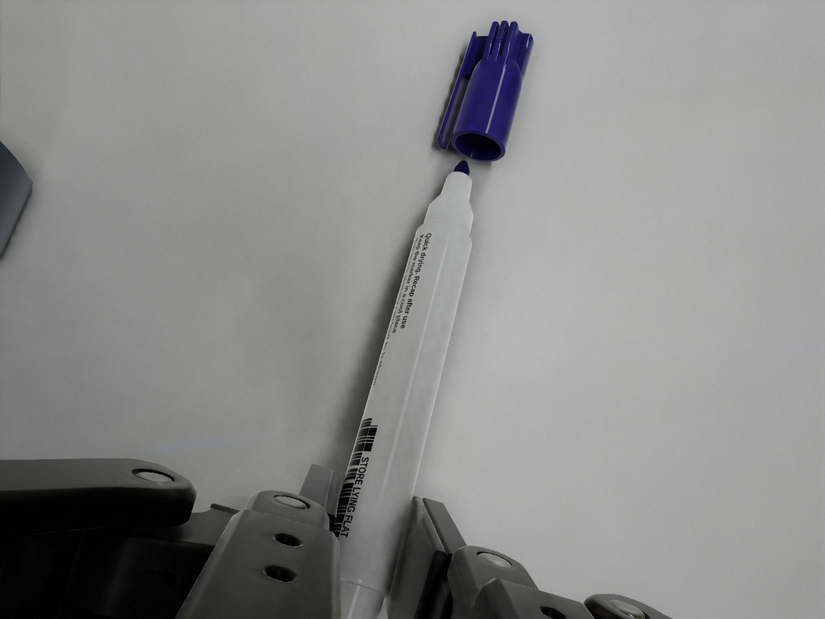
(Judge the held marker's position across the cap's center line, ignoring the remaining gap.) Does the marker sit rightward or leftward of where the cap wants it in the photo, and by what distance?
Leftward, 2.6 mm
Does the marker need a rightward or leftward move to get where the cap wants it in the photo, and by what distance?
Rightward, 2.6 mm
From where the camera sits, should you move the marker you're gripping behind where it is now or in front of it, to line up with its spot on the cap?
In front
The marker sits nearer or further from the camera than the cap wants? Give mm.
Further, 2.5 mm.
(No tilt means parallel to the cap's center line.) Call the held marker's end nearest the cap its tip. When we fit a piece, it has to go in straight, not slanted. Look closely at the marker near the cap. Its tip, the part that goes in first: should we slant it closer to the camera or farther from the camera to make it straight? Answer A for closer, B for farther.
A
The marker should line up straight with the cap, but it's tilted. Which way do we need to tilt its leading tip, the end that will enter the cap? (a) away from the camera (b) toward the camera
b
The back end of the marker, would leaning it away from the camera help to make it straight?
Yes
